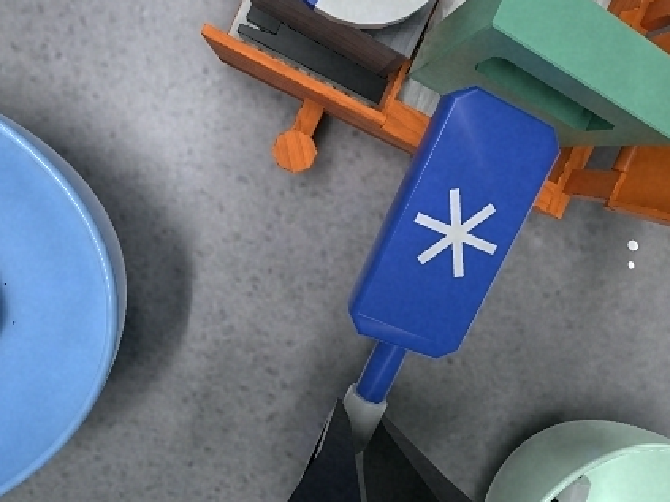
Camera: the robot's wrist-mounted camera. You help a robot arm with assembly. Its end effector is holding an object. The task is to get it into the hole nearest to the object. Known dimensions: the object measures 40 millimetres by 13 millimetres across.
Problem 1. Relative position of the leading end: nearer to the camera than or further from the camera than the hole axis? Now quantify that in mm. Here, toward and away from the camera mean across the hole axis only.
nearer, 2.3 mm

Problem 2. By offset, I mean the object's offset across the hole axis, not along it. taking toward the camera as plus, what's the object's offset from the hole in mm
+2.3 mm

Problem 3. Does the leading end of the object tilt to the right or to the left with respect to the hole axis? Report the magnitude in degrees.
right, 1.6°

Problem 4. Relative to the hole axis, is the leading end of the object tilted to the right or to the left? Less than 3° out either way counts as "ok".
ok

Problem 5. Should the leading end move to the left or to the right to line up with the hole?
right

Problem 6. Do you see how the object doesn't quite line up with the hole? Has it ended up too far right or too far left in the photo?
It's ended up too far left.

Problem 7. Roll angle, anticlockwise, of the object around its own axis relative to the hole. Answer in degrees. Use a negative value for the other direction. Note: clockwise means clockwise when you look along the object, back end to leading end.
+1.6

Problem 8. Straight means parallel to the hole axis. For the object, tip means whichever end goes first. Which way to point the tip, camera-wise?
Away from the camera.

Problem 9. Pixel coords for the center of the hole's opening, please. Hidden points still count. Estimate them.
(543, 97)

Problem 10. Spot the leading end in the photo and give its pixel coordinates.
(510, 106)

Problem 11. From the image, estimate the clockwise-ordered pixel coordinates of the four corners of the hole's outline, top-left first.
(470, 67), (498, 54), (619, 128), (579, 131)

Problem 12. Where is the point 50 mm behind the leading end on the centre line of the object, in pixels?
(439, 250)

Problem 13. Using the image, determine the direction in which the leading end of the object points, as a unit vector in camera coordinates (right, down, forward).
[0.42, -0.90, -0.14]

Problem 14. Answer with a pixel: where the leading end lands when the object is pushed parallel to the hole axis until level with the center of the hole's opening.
(519, 85)

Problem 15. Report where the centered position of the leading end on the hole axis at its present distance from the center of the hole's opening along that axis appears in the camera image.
(533, 118)
